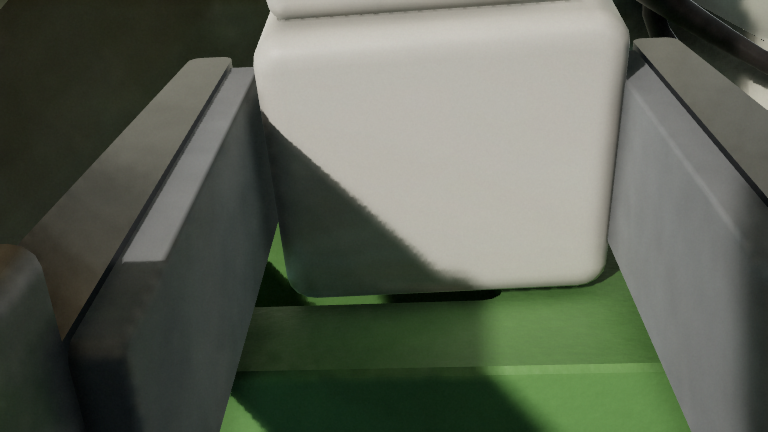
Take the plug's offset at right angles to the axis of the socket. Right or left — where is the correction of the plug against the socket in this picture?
Left

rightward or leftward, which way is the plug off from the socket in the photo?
rightward

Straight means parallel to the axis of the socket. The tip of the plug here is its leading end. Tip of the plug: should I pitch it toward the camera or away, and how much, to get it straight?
Toward, 13°

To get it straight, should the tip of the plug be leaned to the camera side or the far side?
Lean it 13° to the camera side.

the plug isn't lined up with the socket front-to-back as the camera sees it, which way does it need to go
back, away from the camera

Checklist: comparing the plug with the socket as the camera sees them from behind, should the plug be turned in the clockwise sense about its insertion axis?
Yes
